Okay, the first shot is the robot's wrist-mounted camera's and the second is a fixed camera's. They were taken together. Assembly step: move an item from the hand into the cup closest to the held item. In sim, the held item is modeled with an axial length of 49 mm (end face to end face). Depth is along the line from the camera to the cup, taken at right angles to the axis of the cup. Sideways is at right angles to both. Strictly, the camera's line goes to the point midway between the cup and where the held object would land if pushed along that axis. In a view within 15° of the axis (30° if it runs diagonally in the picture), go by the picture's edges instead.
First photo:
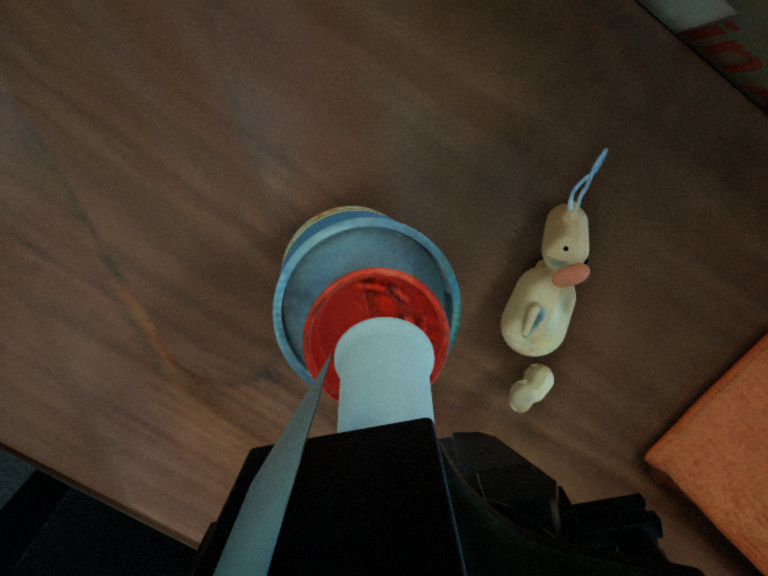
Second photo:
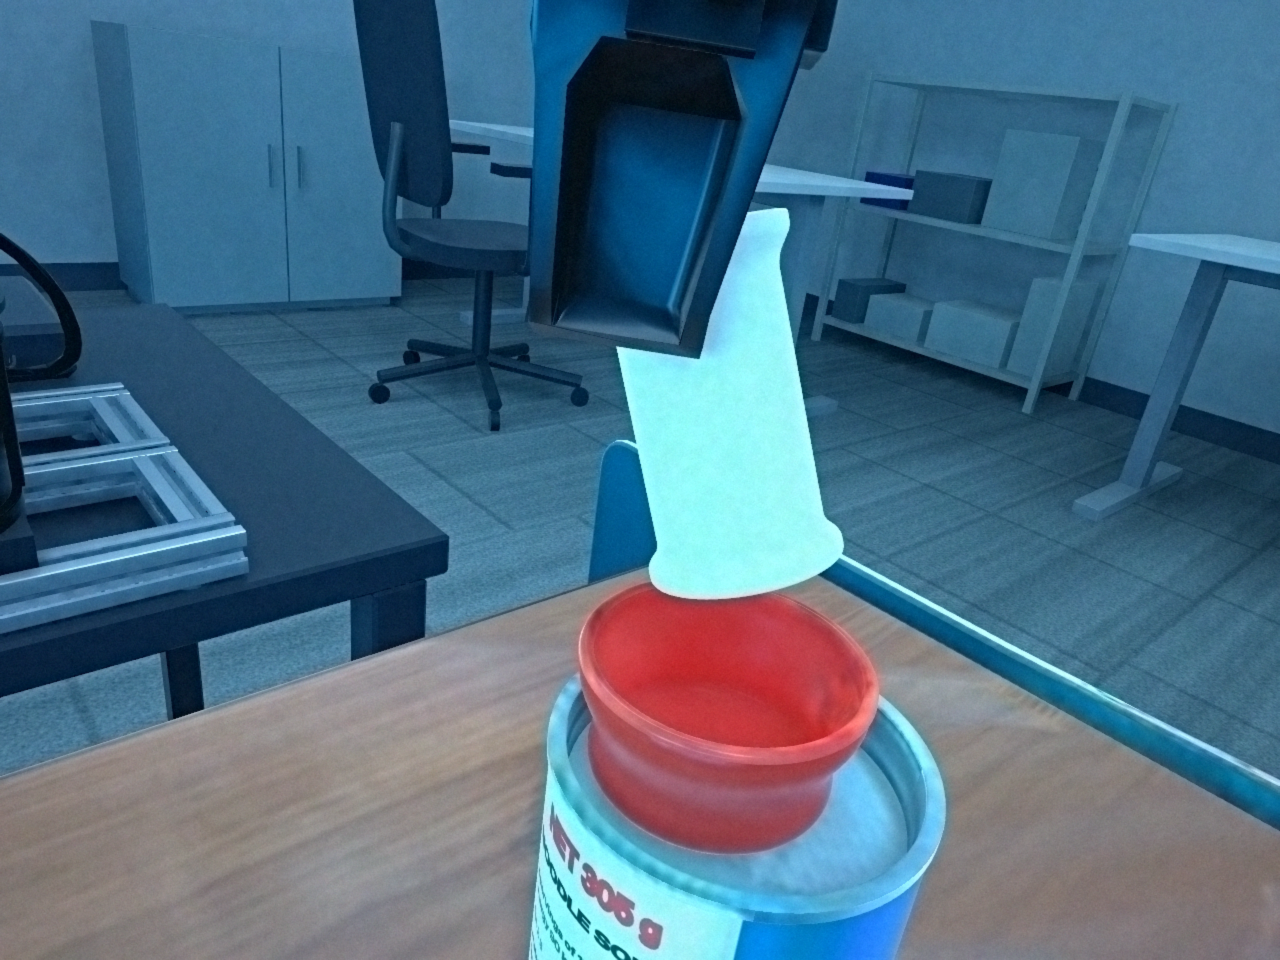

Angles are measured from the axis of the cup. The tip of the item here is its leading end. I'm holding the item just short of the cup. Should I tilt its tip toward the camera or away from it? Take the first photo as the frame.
Away from the camera.

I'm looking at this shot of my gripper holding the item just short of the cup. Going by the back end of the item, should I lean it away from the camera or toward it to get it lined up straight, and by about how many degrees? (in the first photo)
Toward the camera, 17.4°

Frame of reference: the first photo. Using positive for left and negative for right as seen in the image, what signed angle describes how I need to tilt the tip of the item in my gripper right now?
13.6°

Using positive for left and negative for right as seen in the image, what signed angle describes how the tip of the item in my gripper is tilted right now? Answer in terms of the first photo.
-13.6°
